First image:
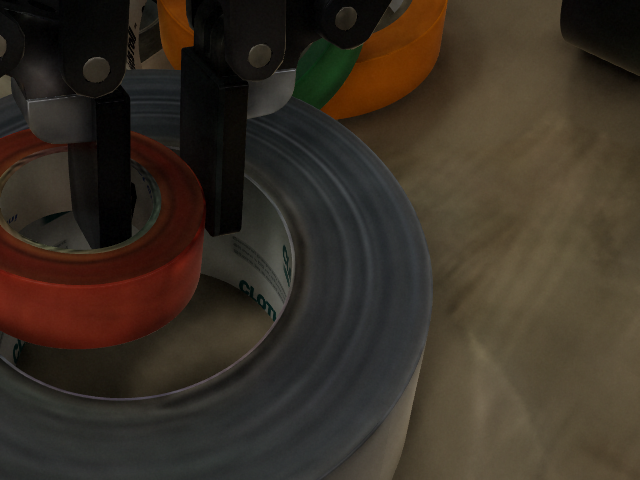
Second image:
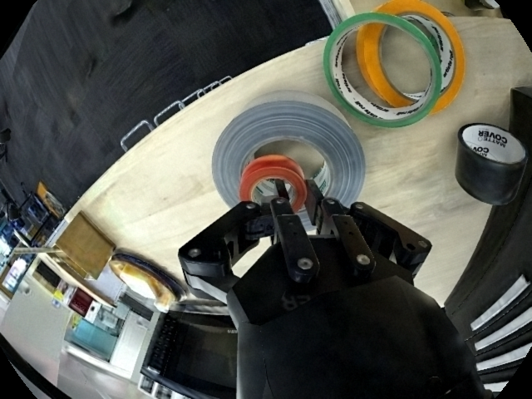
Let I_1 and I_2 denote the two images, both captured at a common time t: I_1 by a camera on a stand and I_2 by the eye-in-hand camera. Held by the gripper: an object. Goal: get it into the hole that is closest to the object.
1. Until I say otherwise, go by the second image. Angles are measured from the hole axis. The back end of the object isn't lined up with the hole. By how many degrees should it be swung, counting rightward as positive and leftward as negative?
-9°
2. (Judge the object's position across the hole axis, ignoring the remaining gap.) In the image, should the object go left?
No
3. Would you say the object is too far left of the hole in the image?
Yes
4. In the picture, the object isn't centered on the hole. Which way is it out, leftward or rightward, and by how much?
Leftward, 12 mm
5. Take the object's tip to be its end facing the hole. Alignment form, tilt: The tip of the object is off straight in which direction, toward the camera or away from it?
The tip is off straight by 3° away from the camera.
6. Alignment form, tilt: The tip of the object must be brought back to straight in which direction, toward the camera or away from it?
The tip must be brought back 3° toward the camera.
